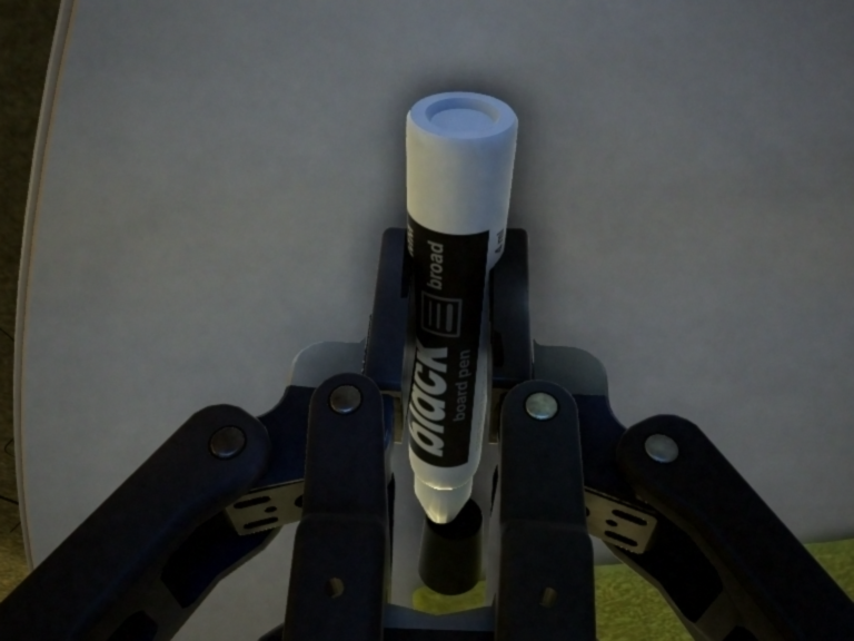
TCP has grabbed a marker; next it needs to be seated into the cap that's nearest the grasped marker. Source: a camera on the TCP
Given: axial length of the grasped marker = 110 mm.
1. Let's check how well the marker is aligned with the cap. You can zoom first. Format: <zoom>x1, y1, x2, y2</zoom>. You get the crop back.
<zoom>360, 380, 560, 580</zoom>
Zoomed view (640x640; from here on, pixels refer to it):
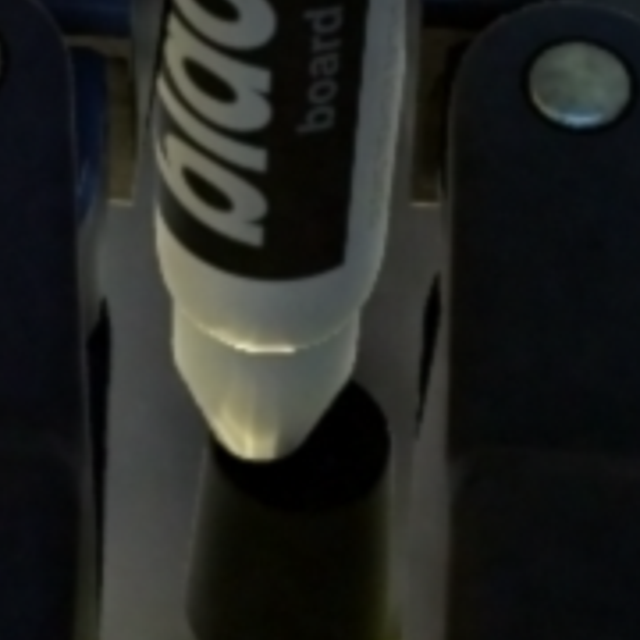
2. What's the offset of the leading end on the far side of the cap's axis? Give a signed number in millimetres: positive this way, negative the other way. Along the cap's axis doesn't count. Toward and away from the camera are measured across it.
-0.5
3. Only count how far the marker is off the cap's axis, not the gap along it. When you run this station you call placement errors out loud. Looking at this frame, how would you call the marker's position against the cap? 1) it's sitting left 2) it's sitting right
1
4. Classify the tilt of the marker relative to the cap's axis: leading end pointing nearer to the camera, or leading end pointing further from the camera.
Further
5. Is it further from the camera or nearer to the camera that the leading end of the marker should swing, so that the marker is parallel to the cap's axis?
Nearer
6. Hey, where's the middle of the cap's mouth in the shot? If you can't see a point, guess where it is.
x=300, y=438
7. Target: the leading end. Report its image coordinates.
x=260, y=417
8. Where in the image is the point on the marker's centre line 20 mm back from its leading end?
x=268, y=261
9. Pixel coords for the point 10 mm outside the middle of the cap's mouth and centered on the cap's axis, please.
x=307, y=359
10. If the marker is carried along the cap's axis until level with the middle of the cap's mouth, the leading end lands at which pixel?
x=259, y=439
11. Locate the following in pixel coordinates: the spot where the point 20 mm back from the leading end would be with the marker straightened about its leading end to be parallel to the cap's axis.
x=271, y=252
